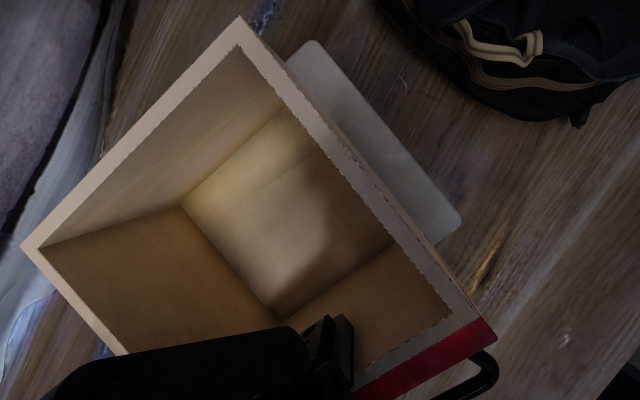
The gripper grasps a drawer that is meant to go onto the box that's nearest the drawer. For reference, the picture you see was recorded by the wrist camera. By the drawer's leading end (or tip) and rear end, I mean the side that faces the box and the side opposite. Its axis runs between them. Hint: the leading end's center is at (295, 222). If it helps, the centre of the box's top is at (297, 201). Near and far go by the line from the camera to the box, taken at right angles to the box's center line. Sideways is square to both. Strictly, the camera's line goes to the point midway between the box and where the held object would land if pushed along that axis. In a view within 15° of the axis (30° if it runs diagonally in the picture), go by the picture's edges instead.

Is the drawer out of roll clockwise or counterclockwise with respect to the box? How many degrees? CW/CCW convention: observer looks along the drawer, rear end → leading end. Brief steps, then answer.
Across its leading end, its midline runs from (231, 145) to (356, 296)
Matched to the box, that would run from (231, 145) to (357, 296)
So it's rolled about 1° clockwise
Final answer: clockwise, 1°
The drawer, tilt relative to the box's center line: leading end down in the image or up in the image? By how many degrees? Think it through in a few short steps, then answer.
Leading end at (295, 222)
50 mm back along its center line: (271, 249)
If it were straight, that would be at (267, 238)
The difference has a component of 11.7 px down in the image
At about 2.19 px/mm, that's 11.7 / 2.19 = 5.3 mm
Its rear end leans asin(5.3 / 50) = 6° that way, so its leading end points up in the image
Final answer: up, 6°
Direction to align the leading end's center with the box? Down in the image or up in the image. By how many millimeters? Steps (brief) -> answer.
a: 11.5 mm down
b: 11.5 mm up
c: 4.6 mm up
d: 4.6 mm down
Leading end at (295, 222), box at (297, 201)
Gap along the axis ≈ 12.7 mm
Pushed straight on, it lands at (299, 219)
Its miss has a component of 17.5 px down in the image
Scale that way ≈ 1.52 px/mm
Offset = 17.5 / 1.52 = 11.5 mm
Final answer: b
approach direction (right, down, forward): [0.17, -0.07, 0.98]
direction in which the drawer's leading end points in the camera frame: [0.14, -0.18, 0.97]
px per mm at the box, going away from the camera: 1.5
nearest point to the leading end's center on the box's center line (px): (292, 203)
